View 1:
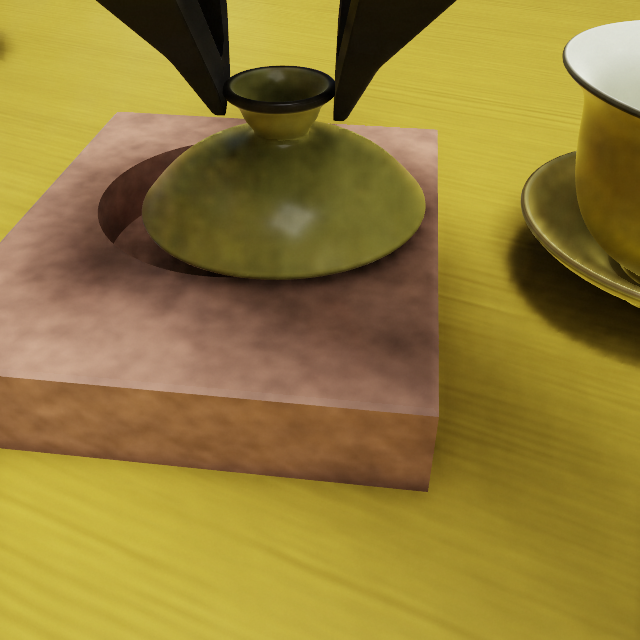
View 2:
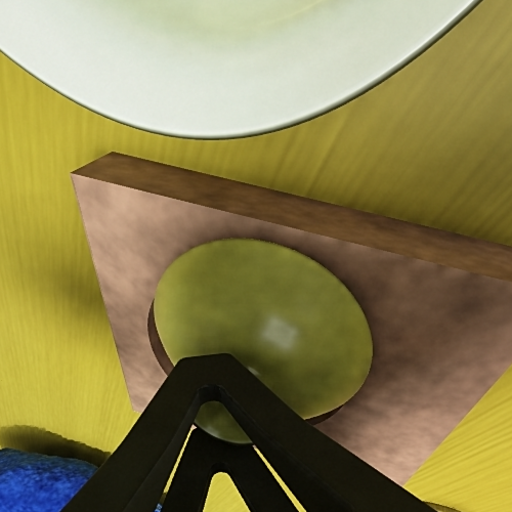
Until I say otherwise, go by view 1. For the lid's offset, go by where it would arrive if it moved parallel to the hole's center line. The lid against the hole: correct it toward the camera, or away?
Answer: away
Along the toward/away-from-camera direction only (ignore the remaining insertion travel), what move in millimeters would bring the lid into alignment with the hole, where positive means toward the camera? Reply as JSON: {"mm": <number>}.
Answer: {"mm": -6.1}
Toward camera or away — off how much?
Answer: 6.1 mm toward the camera.
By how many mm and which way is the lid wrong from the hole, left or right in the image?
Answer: 11.0 mm right
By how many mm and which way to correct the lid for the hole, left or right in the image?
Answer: 11.0 mm left
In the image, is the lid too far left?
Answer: No
